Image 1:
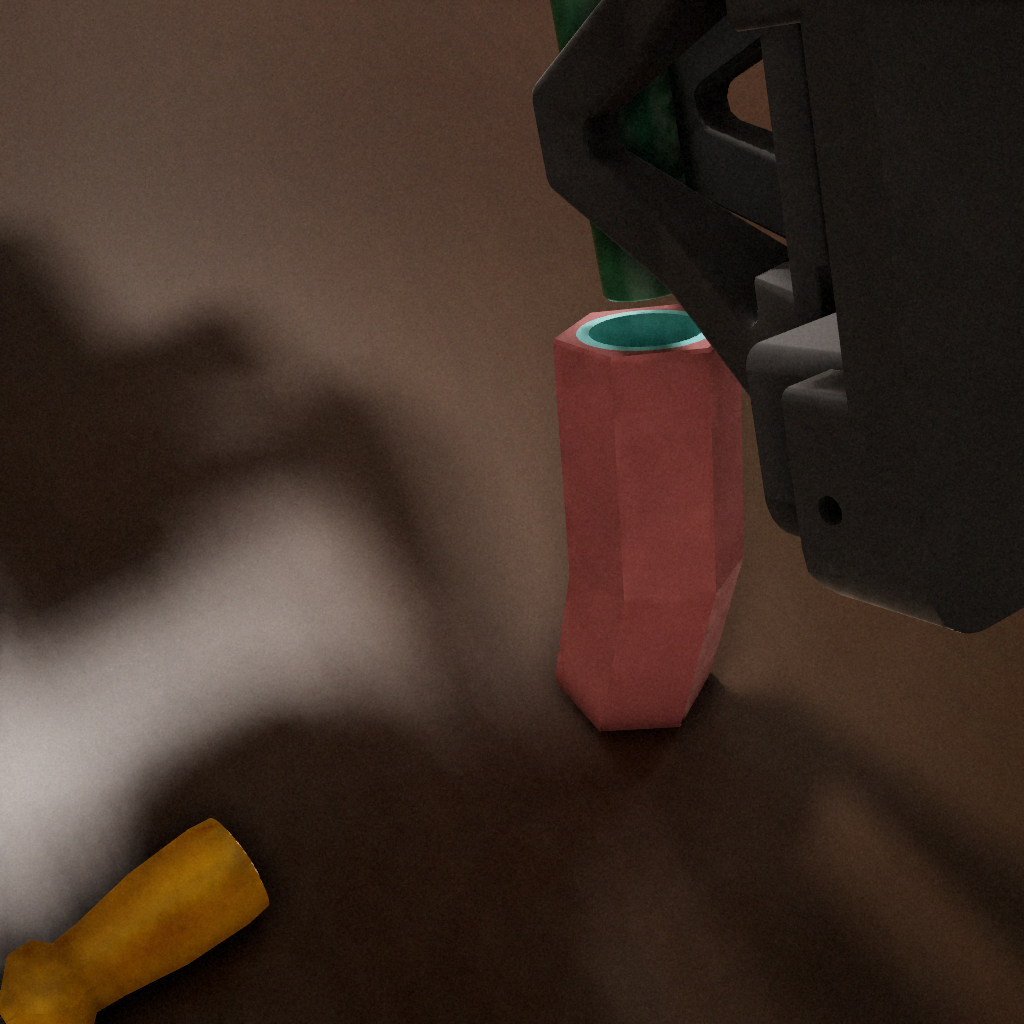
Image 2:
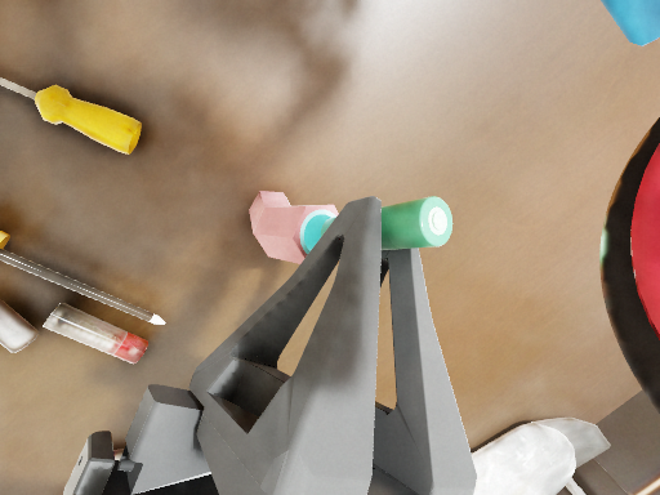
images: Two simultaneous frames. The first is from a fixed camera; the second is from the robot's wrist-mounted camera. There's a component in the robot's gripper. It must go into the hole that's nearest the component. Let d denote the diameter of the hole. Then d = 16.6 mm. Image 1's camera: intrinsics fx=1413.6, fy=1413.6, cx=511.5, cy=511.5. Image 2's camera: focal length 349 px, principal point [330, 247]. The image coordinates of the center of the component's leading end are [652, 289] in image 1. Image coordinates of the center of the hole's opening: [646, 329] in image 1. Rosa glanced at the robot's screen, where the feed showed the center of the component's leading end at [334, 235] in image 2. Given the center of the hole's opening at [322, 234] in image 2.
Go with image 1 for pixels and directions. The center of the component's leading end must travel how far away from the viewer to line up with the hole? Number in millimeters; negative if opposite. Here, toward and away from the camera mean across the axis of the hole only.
-2.3

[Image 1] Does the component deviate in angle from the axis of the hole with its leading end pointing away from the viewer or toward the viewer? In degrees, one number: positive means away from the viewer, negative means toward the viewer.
-3

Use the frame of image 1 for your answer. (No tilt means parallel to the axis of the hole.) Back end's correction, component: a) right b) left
a

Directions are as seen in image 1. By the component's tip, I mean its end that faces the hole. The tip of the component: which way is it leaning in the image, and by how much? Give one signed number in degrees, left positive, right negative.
-7°

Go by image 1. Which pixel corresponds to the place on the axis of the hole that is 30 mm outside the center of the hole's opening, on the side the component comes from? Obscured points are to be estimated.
[636, 114]

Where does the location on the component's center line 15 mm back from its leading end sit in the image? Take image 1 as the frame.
[634, 185]

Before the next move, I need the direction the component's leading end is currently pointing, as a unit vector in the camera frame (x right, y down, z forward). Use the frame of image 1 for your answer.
[0.20, 0.92, 0.33]

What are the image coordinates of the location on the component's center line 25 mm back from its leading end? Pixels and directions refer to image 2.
[378, 229]

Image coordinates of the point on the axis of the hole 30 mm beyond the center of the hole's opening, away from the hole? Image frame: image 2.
[372, 239]

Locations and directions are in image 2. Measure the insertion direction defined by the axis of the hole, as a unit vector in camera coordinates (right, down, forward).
[-0.57, -0.08, 0.82]

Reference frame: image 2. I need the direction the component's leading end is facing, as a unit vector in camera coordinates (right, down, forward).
[-0.57, 0.05, 0.82]

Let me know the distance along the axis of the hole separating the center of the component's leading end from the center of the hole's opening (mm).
5.1

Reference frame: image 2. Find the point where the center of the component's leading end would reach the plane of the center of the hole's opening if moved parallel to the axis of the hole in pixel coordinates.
[327, 234]

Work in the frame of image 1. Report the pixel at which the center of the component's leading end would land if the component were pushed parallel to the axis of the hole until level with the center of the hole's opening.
[653, 324]

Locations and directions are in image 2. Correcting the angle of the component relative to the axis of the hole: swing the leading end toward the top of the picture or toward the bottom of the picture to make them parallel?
Up

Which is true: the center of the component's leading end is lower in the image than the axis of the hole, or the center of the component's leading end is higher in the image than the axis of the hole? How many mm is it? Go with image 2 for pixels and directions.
0.3 mm higher

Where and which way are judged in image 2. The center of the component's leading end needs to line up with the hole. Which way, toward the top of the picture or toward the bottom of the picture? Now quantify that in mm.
0.3 mm down
